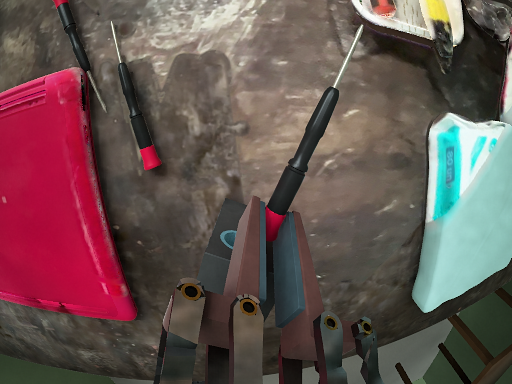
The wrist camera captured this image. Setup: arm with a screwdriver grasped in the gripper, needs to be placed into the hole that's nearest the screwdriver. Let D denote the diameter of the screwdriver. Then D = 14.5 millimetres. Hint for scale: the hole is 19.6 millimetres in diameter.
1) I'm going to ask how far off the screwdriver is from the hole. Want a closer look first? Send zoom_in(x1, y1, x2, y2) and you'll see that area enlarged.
zoom_in(170, 140, 330, 300)
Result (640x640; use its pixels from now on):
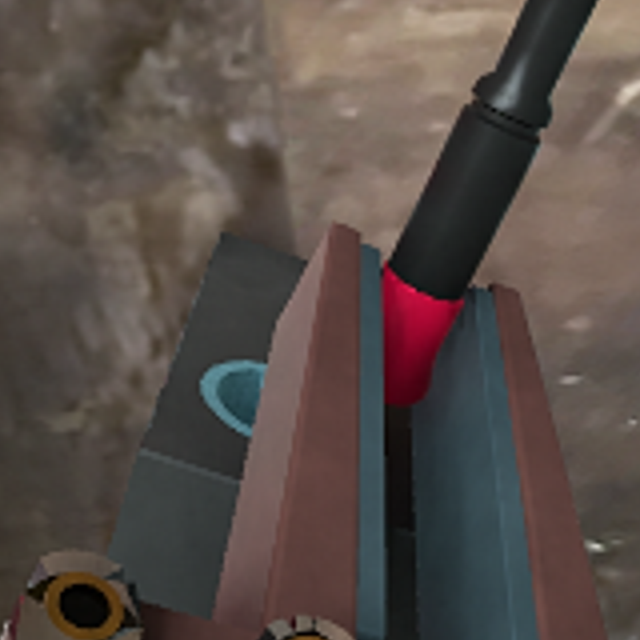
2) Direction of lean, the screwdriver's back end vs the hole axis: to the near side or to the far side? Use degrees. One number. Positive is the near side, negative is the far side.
1
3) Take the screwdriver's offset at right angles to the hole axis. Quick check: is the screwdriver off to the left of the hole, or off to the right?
It's off to the right.
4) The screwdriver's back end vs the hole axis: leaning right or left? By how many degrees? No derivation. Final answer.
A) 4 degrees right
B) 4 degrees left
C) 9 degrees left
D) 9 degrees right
A
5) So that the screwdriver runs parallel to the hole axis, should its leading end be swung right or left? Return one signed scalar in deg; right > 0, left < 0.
4
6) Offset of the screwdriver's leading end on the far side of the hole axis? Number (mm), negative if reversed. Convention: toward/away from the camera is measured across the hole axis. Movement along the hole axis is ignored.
-3
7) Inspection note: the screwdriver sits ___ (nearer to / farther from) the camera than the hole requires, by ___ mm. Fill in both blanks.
Nearer to, 3 mm
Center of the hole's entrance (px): [281, 405]
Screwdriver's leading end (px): [376, 377]
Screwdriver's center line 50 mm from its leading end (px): [540, 44]
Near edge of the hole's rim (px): [266, 436]
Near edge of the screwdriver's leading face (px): [369, 400]
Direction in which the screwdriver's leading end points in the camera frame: [-0.40, 0.87, 0.30]
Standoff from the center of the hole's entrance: 11 mm
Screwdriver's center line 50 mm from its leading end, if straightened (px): [514, 32]
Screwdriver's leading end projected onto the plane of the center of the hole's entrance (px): [348, 444]
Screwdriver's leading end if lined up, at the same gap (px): [306, 339]
